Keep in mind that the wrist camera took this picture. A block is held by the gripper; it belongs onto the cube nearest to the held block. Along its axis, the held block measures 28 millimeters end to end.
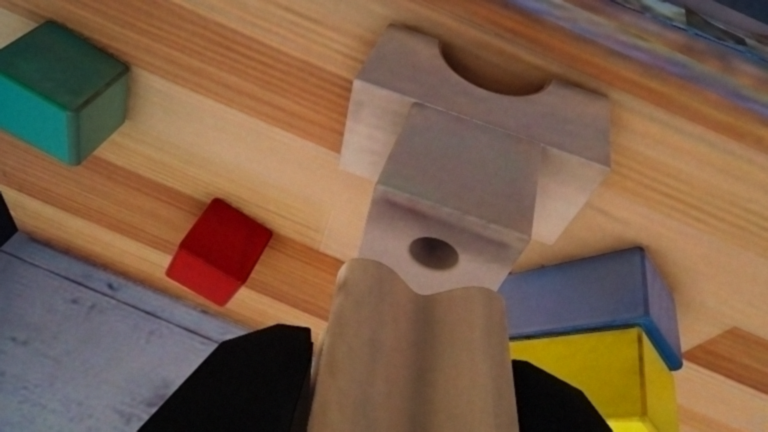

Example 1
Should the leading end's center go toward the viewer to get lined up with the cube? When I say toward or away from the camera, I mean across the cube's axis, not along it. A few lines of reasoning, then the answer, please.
Leading end at [406, 321], cube at [432, 258]
Gap along the axis ≈ 23.7 mm
Pushed straight on, it lands at [440, 211]
Its miss has a component of 46.7 px toward the viewer
Scale that way ≈ 3.35 px/mm
Offset = 46.7 / 3.35 = 13.9 mm
Answer: no
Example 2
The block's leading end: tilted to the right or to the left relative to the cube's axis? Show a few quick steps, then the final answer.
Leading end at [406, 321]
10 mm back along its center line: [402, 383]
If it were straight, that would be at [387, 383]
The difference has a component of 14.3 px to the right
At about 7.37 px/mm, that's 14.3 / 7.37 = 1.9 mm
Its rear end leans asin(1.9 / 10) = 11° that way, so its leading end points to the left
Answer: left
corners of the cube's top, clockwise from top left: [373, 184], [534, 241], [479, 317], [352, 271]
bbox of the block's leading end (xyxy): [316, 251, 515, 375]
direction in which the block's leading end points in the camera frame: [0.09, -0.68, 0.72]
